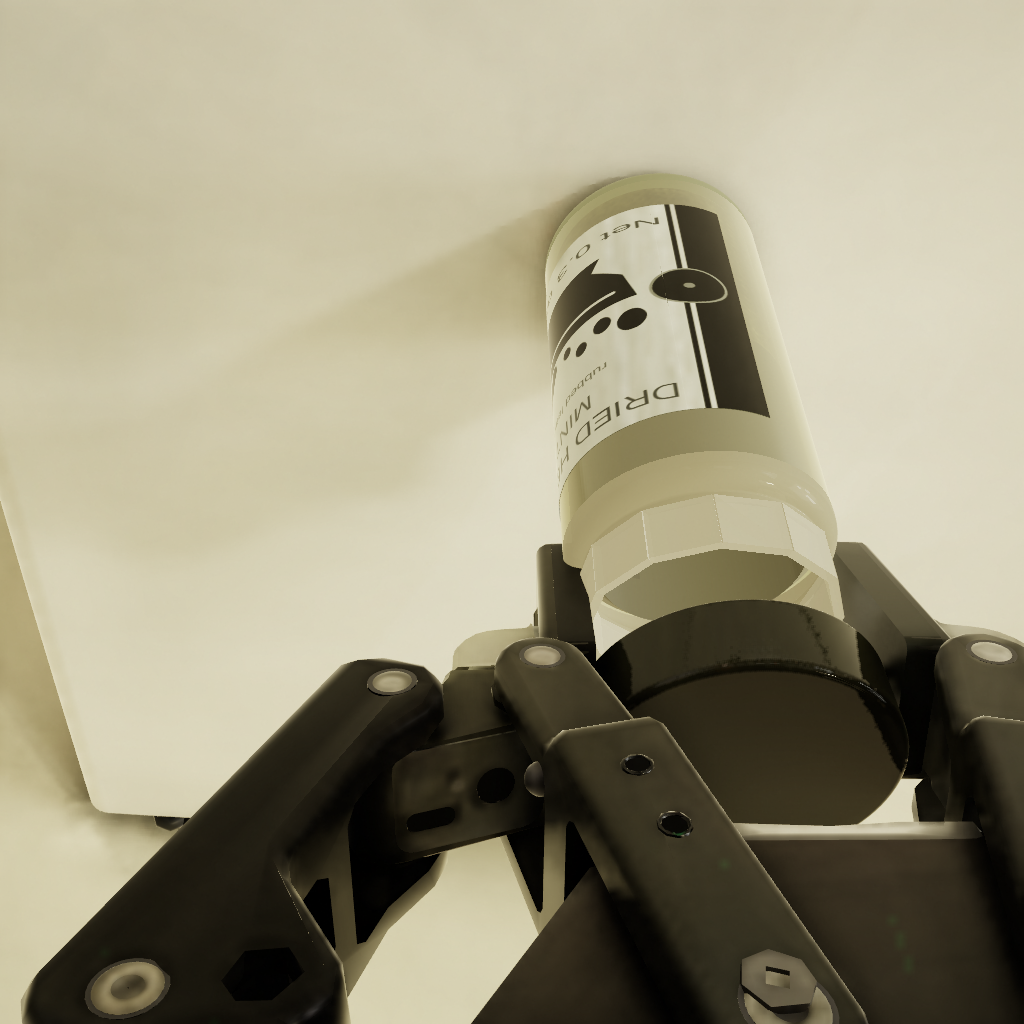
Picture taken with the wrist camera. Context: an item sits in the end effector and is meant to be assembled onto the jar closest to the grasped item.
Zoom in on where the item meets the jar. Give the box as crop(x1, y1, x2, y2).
crop(500, 410, 940, 850)
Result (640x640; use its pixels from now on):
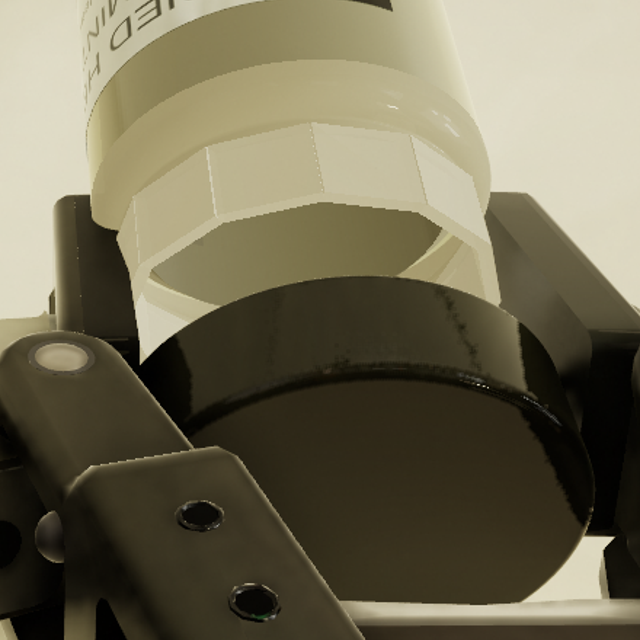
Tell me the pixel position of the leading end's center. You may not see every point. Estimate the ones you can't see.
(331, 433)
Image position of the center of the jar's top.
(306, 312)
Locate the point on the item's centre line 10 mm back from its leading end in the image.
(349, 516)
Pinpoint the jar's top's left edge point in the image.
(119, 340)
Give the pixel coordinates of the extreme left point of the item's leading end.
(112, 467)
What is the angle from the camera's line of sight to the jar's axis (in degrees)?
56.8°
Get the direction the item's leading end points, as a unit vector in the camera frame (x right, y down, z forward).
[0.00, -0.64, 0.77]
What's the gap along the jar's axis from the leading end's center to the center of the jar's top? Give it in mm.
11 mm
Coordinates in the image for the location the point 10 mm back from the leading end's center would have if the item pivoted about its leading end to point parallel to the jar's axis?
(348, 526)
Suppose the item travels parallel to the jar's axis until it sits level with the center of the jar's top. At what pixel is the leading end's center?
(315, 342)
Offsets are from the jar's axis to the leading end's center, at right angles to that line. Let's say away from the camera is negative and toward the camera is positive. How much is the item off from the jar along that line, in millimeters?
-6 mm
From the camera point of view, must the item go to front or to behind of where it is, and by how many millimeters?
To front, 6 mm
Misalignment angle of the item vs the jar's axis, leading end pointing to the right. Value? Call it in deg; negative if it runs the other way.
-1.4
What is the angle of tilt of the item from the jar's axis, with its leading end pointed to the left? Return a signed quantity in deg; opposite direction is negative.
+1.4
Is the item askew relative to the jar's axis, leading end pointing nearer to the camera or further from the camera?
Further
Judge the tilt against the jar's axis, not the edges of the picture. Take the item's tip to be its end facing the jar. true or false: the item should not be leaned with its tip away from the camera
true
